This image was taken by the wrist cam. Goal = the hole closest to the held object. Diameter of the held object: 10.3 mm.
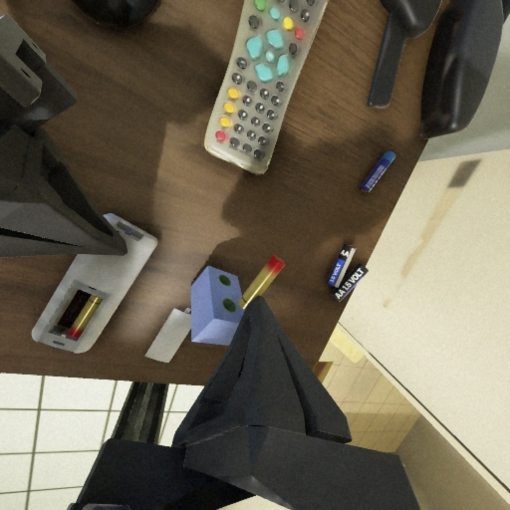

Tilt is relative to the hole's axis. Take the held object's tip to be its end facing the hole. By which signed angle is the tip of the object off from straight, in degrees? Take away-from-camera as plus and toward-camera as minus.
-6°
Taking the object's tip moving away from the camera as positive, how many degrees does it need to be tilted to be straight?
6°
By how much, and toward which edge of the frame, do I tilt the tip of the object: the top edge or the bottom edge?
7° toward the top edge
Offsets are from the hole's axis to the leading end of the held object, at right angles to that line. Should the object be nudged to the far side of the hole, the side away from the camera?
Yes
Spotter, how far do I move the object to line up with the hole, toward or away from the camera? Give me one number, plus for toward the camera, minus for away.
-3.7 mm
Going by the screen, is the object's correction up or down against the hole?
The correction is up on the screen.
